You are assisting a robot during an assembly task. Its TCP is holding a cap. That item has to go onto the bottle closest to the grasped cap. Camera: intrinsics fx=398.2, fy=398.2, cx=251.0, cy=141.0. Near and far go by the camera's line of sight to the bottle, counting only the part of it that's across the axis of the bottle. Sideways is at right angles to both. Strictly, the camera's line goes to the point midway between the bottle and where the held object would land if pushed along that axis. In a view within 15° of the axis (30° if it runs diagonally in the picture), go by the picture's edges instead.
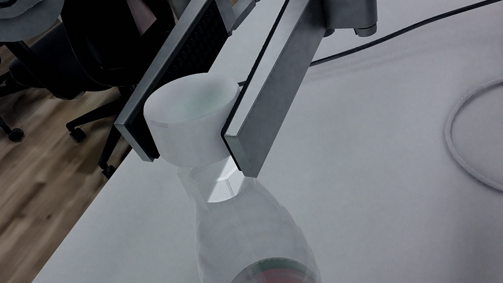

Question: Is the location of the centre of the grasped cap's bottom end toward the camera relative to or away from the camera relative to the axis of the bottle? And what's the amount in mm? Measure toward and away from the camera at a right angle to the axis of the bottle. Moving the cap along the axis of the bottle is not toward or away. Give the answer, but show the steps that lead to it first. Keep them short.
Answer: Leading end at (204, 139), bottle at (211, 155)
Gap along the axis ≈ 6.4 mm
Pushed straight on, it lands at (209, 151)
Its miss has a component of 4.2 px away from the camera
Scale that way ≈ 1.8 px/mm
Offset = 4.2 / 1.8 = 2.3 mm
Answer: Away, 2.3 mm
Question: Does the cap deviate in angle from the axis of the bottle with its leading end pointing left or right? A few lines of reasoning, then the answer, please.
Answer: Leading end at (204, 139)
10 mm back along its center line: (197, 116)
If it were straight, that would be at (195, 119)
The difference has a component of 2.4 px right
At about 2.91 px/mm, that's 2.4 / 2.91 = 0.8 mm
Its top leans asin(0.8 / 10) = 5° that way, so its leading end points left
Answer: Left
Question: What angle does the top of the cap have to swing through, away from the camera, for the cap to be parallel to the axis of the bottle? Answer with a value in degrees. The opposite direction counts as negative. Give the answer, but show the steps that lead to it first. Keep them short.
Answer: Leading end at (204, 139)
10 mm back along its center line: (197, 116)
If it were straight, that would be at (195, 119)
The difference has a component of 1.7 px away from the camera
At about 1.72 px/mm, that's 1.7 / 1.72 = 1.0 mm
Its top leans asin(1.0 / 10) = 6° that way, so its leading end points toward the camera
Answer: -6
